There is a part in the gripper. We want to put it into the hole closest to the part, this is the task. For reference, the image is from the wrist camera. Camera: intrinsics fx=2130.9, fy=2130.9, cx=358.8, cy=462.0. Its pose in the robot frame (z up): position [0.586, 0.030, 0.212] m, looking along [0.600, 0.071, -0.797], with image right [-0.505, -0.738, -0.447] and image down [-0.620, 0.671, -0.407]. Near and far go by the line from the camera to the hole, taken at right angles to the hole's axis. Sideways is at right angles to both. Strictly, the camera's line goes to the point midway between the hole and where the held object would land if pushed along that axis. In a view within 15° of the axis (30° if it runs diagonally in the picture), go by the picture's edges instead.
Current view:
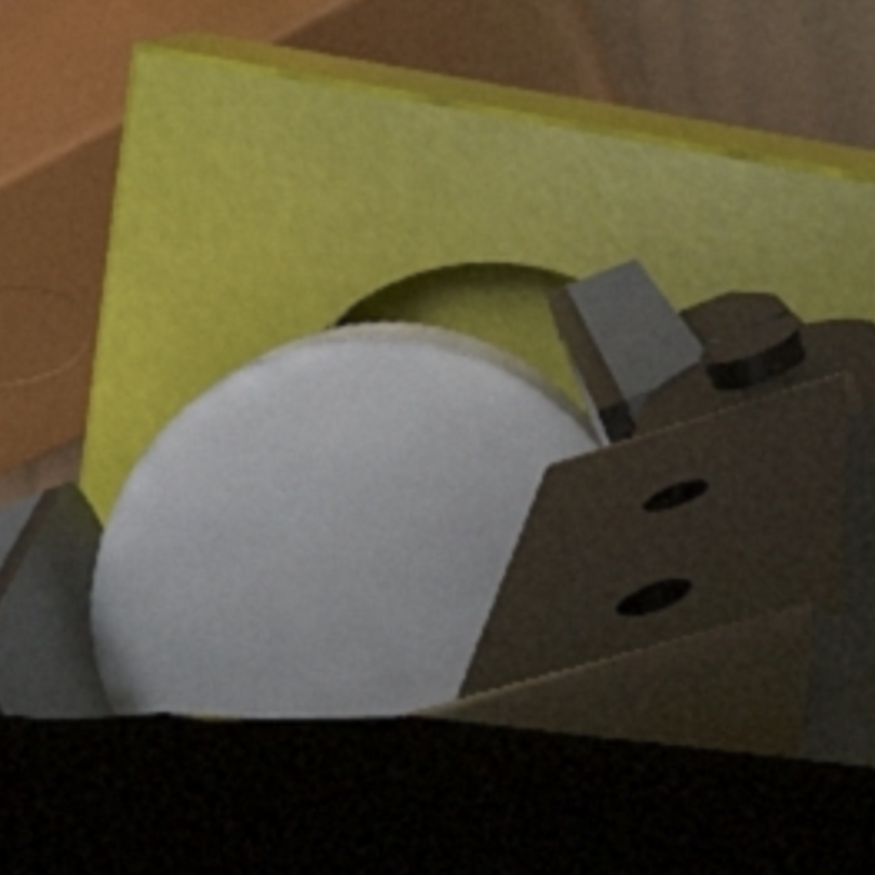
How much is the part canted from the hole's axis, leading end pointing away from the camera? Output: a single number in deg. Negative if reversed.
11

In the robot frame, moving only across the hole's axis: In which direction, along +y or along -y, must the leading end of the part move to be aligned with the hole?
+y

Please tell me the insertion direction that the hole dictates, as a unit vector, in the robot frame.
[0.61, -0.25, -0.75]

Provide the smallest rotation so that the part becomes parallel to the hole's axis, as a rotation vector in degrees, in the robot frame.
[-9, 0, -7]

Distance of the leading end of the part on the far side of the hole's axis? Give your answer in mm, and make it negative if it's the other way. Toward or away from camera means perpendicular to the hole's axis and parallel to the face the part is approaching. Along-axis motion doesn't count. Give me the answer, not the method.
-2.2

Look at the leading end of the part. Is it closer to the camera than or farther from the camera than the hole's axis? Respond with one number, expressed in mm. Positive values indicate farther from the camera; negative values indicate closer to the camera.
-2.2

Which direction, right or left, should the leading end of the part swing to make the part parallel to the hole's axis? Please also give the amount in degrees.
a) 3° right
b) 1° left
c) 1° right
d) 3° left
a

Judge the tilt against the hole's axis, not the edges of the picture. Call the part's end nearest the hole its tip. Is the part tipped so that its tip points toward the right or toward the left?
Its tip points toward the left.
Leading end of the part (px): (388, 576)
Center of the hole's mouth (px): (493, 502)
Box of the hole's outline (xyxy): [260, 262, 738, 730]
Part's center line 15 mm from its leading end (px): (375, 614)
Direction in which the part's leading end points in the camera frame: [0.07, -0.11, 0.99]
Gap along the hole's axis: 35.5 mm
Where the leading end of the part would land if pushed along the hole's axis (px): (466, 457)
